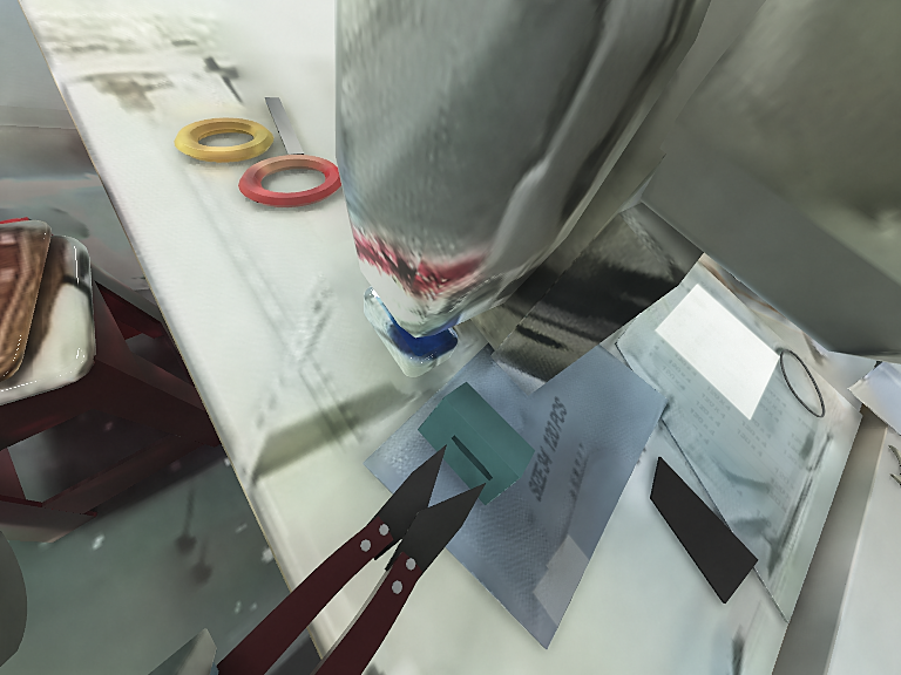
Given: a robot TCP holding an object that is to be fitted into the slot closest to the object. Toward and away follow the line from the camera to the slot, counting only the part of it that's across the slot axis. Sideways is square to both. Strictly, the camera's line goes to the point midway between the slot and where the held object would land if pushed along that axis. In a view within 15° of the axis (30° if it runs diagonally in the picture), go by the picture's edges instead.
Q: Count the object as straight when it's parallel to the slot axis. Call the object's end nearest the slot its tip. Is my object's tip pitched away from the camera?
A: No.

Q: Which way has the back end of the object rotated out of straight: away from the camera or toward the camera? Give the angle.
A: Away from the camera, 5.5°

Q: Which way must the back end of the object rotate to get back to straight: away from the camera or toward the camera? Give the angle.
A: Toward the camera, 5.5°

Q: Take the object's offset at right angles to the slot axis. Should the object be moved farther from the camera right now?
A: Yes

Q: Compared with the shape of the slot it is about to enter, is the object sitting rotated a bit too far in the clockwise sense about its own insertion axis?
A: No

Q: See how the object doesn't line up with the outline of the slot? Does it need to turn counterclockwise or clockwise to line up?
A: clockwise
